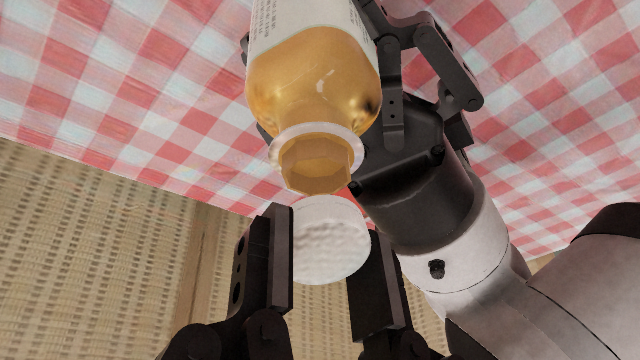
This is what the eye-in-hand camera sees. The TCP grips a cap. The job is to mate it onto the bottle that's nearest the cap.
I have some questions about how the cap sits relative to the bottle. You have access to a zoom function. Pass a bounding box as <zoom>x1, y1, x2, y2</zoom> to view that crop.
<zoom>200, 100, 390, 290</zoom>
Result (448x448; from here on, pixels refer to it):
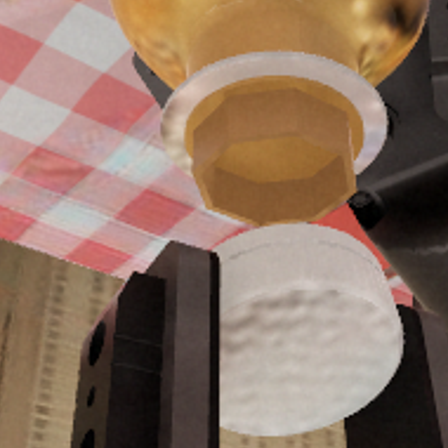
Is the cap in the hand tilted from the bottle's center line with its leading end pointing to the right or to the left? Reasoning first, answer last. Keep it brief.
Leading end at (279, 305)
10 mm back along its center line: (290, 351)
If it were straight, that would be at (281, 362)
The difference has a component of 9.7 px to the right
At about 6.38 px/mm, that's 9.7 / 6.38 = 1.5 mm
Its tail end leans asin(1.5 / 10) = 9° that way, so its leading end points to the left
Answer: Left
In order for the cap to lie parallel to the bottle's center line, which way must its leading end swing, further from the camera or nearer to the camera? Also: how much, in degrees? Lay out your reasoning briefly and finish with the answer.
If it were straight, the cap would be seen about 62° from end-on
It's seen about 47° from end-on
Its tail end leans 62 - 47 = 15° nearer to the camera, so its leading end points further from the camera
Answer: 15° nearer
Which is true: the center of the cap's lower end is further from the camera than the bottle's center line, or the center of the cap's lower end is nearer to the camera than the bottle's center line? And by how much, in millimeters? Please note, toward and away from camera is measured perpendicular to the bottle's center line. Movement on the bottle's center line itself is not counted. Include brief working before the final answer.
Leading end at (279, 305), bottle at (275, 183)
Gap along the axis ≈ 24.5 mm
Pushed straight on, it lands at (276, 184)
Its miss has a component of 1.1 px further from the camera
Scale that way ≈ 3.24 px/mm
Offset = 1.1 / 3.24 = 0.3 mm
Answer: 0.3 mm further
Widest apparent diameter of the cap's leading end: 217 px
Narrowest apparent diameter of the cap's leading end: 150 px
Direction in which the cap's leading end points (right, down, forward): [-0.17, -0.61, 0.77]
